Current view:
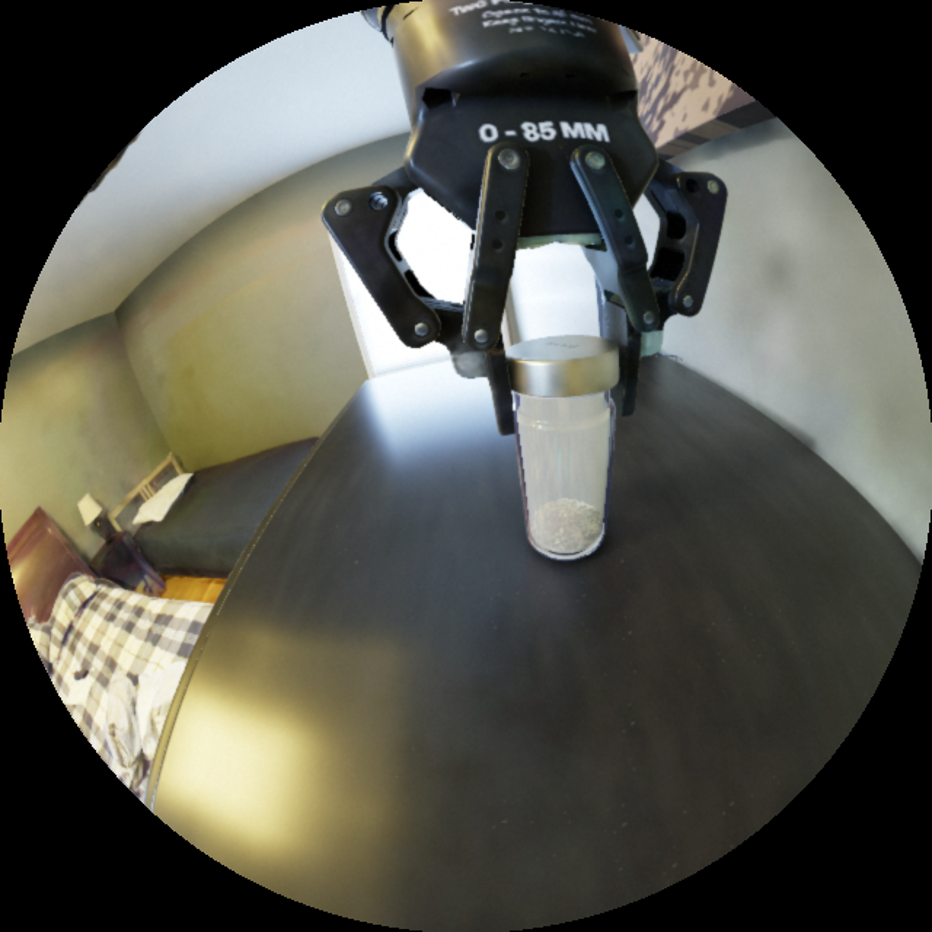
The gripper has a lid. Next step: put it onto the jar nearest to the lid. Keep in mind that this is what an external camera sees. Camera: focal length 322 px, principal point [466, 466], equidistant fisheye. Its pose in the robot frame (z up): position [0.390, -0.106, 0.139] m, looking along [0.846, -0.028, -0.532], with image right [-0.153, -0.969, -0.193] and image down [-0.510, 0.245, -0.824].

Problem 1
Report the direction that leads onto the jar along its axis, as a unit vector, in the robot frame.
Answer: [0.00, 0.00, -1.00]

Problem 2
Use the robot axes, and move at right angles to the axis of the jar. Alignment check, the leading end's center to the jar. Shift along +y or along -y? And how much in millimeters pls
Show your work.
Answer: Move right ≈ -1.0 mm, along [-0.39, -0.92, 0.00]
Move farther from the camera ≈ 0.6 mm, along [0.92, -0.39, 0.00]
y: -1.0 × -0.92 + 0.6 × -0.39 = 0.7 mm
Final answer: 0.7 mm +y

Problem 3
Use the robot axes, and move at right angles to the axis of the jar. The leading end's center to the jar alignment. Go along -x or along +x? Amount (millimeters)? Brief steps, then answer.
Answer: Move right ≈ -1.0 mm, along [-0.39, -0.92, 0.00]
Move farther from the camera ≈ 0.6 mm, along [0.92, -0.39, 0.00]
x: -1.0 × -0.39 + 0.6 × 0.92 = 0.9 mm
Final answer: 0.9 mm +x

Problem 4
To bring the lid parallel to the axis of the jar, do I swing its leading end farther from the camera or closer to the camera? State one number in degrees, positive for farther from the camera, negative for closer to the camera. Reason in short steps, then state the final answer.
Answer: If it were straight, the lid would be seen about 71° from end-on
It's seen about 72° from end-on
Its tail end leans 72 - 71 = 1° farther from the camera, so its leading end points closer to the camera
Final answer: 1

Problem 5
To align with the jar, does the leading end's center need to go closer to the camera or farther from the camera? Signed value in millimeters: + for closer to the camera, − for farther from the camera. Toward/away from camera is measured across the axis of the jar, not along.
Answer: -0.6

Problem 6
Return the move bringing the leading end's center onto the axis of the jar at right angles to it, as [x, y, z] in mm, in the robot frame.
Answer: [1.0, 0.7, 0.0]
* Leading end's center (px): [563, 378]
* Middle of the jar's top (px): [562, 401]
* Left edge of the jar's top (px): [512, 404]
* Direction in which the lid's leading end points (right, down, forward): [0.20, 0.83, 0.52]
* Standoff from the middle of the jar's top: 10.1 mm
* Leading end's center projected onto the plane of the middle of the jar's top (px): [565, 402]
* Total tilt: 1 degree
